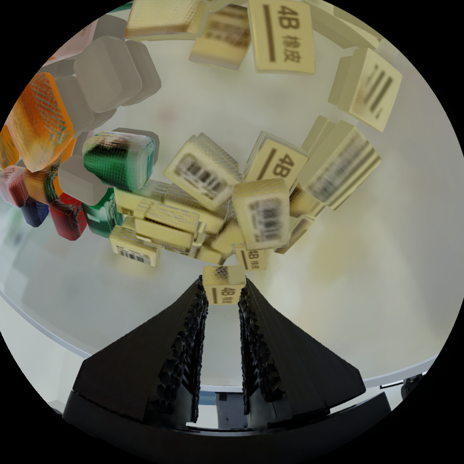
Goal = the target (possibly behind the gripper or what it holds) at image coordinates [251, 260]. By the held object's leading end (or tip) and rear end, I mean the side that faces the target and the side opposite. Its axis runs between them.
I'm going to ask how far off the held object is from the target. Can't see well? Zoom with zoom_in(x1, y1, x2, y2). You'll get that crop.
zoom_in(130, 170, 290, 330)
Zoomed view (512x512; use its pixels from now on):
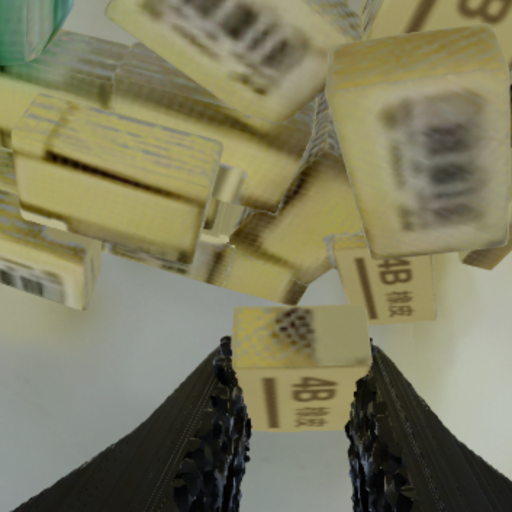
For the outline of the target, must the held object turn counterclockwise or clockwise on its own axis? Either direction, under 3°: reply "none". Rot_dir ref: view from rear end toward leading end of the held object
Counterclockwise
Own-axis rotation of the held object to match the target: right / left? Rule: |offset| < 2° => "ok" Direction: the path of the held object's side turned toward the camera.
Left
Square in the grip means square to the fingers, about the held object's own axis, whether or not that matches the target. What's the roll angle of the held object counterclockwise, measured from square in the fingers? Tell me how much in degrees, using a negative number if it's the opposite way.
0
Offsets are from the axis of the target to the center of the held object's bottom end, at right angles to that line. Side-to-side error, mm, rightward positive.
-16.5 mm
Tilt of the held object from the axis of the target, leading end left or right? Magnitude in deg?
6° left
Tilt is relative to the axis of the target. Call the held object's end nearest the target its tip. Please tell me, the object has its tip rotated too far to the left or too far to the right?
Too far to the left.
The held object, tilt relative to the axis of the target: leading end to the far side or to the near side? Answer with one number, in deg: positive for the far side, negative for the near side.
-2
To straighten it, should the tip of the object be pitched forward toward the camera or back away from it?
The tip should be pitched back away from the camera.
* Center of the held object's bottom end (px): [298, 348]
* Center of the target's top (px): [388, 289]
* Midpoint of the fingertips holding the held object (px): [300, 367]
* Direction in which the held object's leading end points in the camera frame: [-0.06, -0.75, 0.66]
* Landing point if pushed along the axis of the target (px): [304, 285]
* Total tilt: 7°
